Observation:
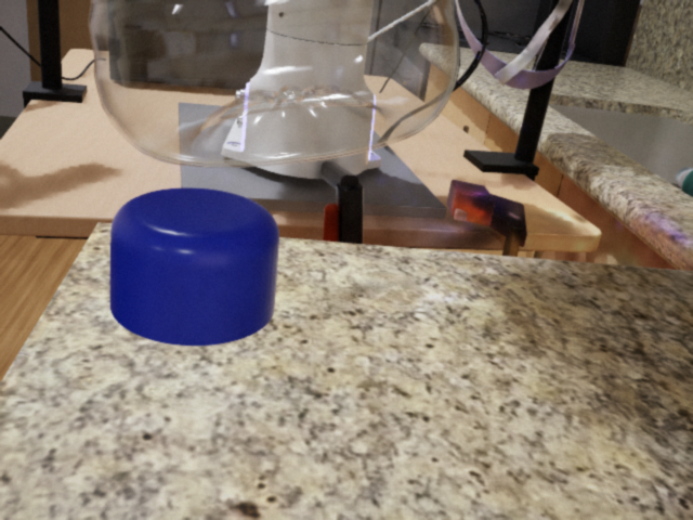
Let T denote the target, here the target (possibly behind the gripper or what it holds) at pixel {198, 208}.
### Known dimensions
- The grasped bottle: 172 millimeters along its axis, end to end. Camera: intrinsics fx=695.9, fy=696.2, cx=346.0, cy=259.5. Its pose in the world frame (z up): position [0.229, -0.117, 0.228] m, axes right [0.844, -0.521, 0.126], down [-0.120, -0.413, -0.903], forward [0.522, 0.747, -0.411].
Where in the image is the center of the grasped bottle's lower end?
(291, 131)
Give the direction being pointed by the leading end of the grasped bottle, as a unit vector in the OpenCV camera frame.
[0.09, 0.91, 0.41]
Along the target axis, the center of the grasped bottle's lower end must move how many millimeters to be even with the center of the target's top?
14 mm
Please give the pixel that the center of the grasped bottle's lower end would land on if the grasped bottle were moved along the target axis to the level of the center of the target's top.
(284, 202)
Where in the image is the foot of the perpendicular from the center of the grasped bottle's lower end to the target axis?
(201, 132)
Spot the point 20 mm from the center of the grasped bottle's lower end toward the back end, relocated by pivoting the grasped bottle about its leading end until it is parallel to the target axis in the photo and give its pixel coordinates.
(301, 19)
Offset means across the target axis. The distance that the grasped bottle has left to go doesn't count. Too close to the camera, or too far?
Too far.
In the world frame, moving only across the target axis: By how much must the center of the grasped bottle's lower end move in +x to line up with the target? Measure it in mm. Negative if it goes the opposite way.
-17
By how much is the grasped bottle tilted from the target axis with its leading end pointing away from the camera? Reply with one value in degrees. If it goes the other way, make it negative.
-1
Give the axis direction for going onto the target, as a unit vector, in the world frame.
[0.00, 0.00, -1.00]
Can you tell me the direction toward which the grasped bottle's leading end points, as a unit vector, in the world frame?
[0.18, -0.11, -0.98]
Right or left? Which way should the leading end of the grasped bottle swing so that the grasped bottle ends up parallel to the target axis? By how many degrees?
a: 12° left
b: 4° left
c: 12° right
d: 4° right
a
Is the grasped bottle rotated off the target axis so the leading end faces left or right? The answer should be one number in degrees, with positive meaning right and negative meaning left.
12
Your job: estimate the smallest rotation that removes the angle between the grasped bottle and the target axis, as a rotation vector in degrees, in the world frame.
[7, 11, 0]
